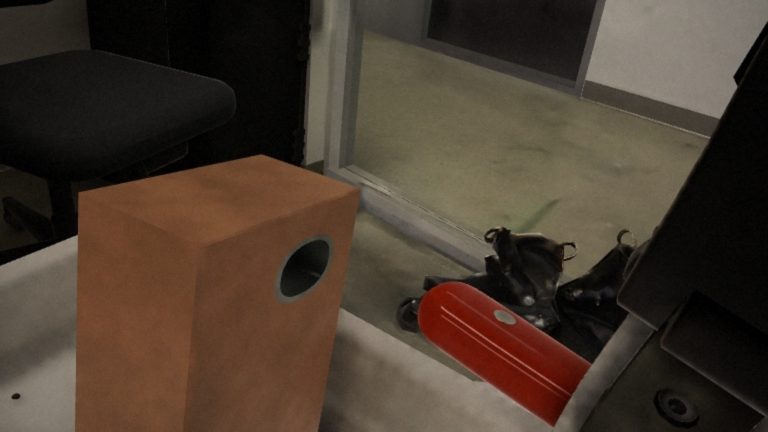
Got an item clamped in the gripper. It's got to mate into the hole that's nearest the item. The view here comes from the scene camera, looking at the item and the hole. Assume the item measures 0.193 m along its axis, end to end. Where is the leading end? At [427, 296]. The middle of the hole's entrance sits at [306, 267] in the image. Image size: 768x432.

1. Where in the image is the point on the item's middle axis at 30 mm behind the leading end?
[552, 381]
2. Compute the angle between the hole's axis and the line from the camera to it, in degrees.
61.8 degrees
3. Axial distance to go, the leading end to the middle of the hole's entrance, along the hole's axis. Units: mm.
29 mm
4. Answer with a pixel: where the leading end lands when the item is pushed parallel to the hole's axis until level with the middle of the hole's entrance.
[312, 250]
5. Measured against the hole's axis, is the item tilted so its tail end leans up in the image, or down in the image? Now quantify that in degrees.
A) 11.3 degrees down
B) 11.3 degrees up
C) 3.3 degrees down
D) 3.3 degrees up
A
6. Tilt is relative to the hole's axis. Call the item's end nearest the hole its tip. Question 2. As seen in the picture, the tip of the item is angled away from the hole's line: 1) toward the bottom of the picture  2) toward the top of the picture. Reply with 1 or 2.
2
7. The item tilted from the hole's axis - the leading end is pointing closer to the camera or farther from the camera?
Farther
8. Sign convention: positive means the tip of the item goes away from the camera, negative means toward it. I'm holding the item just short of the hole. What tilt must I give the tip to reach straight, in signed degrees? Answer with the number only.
-3.4
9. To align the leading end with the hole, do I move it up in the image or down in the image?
Down
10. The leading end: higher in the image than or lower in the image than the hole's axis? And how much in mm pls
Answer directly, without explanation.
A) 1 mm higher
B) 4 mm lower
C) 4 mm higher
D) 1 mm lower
C
